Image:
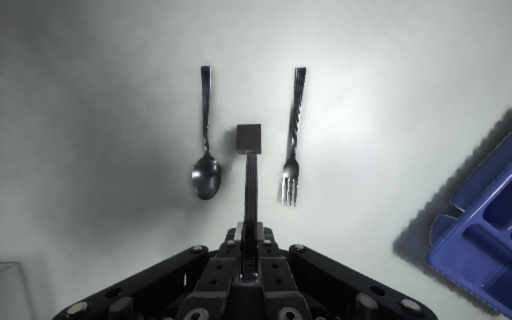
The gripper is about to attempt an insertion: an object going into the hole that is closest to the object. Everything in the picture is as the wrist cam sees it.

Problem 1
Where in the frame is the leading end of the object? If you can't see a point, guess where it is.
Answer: (251, 153)
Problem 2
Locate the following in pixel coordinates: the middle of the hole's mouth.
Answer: (251, 151)
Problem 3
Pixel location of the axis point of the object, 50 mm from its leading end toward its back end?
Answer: (251, 189)
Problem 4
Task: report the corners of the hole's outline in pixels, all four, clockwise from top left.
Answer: (245, 150), (257, 150), (257, 152), (245, 152)
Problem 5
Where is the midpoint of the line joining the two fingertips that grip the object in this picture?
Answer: (250, 233)
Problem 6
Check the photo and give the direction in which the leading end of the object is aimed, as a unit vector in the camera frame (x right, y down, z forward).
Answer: [0.00, -0.76, 0.64]
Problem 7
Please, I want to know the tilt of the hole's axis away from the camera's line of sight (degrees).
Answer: 68.3°
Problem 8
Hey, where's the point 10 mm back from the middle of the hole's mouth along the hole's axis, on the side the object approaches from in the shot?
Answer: (251, 159)
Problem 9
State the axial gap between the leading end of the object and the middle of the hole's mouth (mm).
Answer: 2.0 mm
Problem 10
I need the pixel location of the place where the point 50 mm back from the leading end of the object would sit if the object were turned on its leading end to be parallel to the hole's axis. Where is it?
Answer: (251, 195)
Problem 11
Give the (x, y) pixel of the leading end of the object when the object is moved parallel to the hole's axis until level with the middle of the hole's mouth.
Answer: (251, 151)
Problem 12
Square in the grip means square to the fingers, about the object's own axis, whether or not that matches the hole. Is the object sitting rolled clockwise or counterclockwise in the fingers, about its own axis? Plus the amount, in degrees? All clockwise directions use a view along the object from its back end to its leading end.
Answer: Can't tell exactly from this view: probably between 33.0° clockwise and 11.0° counterclockwise. A closer look or another angle would help.
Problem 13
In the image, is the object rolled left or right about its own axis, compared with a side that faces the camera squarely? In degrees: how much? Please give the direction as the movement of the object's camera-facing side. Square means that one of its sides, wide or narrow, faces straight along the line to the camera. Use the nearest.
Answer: Hard to tell from this view: probably between 32.0° left and 13.0° right. I'd look again from closer, or from another side.
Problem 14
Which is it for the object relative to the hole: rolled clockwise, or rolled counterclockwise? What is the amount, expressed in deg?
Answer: Unclear from this view: somewhere between 30.0° clockwise and 15.0° counterclockwise. A closer look or another angle would help.
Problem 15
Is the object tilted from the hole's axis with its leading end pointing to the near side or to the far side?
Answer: far side
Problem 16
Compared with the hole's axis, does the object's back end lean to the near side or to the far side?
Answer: near side
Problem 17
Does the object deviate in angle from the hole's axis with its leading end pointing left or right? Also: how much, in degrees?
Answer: right, 0.4°
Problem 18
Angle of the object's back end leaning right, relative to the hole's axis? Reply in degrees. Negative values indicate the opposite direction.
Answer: -0.4
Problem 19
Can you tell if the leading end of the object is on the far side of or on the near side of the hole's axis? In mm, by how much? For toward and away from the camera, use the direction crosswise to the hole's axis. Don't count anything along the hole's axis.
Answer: Hard to tell from this view: probably between 2.0 mm to the near side and 12.0 mm to the far side. A closer look or another angle would help.
